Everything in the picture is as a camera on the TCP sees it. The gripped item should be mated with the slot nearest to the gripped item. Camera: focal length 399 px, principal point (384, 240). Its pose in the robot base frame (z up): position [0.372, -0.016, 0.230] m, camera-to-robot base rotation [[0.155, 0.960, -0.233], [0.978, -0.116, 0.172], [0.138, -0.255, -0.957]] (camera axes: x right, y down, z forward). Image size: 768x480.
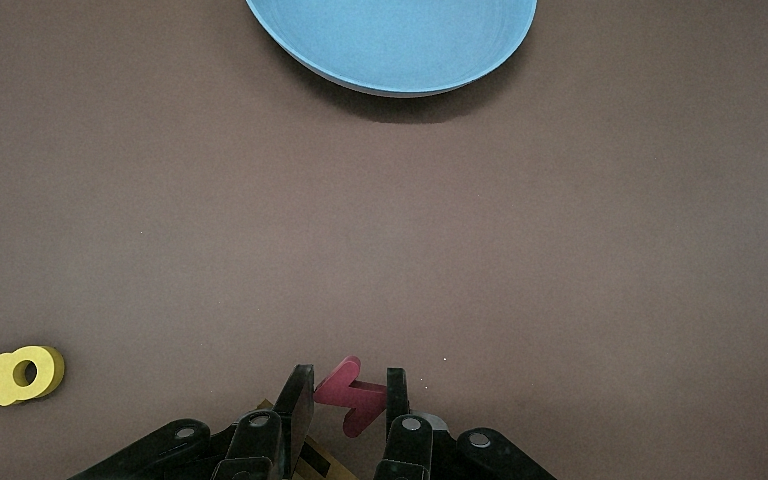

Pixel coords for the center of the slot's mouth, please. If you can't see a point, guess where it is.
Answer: (303, 449)

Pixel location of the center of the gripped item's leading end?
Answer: (331, 415)

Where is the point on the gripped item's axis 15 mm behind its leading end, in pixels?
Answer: (358, 388)

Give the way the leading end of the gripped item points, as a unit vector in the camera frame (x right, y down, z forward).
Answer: [-0.70, 0.71, 0.01]

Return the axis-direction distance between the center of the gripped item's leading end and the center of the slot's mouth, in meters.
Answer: 0.0137 m

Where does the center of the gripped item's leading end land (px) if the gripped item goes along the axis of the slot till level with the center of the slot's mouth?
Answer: (310, 440)

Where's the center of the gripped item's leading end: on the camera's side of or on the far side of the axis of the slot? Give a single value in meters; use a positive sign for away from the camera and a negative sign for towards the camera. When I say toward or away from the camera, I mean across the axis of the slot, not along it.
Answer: 0.0076

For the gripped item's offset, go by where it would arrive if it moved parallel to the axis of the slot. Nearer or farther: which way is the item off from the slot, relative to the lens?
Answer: Farther

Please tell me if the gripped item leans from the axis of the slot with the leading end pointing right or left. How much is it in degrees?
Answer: Left, 5 degrees

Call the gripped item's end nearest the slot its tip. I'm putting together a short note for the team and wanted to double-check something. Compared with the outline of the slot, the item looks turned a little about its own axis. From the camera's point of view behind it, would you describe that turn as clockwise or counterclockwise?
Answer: Counterclockwise

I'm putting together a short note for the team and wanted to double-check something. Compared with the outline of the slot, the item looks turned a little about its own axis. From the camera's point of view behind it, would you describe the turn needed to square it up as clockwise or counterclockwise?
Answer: Clockwise

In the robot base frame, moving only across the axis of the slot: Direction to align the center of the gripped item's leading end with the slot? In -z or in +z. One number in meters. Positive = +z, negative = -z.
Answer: 0.0070

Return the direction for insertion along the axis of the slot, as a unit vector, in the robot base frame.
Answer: [0.63, -0.69, -0.35]

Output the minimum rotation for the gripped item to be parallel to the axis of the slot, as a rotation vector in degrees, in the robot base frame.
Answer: [4, 1, 5]

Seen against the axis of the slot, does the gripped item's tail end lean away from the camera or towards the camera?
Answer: Away

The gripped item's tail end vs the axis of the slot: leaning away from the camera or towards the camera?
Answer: Away

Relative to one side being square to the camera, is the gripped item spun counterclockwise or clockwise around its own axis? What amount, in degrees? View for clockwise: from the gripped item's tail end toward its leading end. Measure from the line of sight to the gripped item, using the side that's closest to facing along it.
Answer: Counterclockwise, 12 degrees
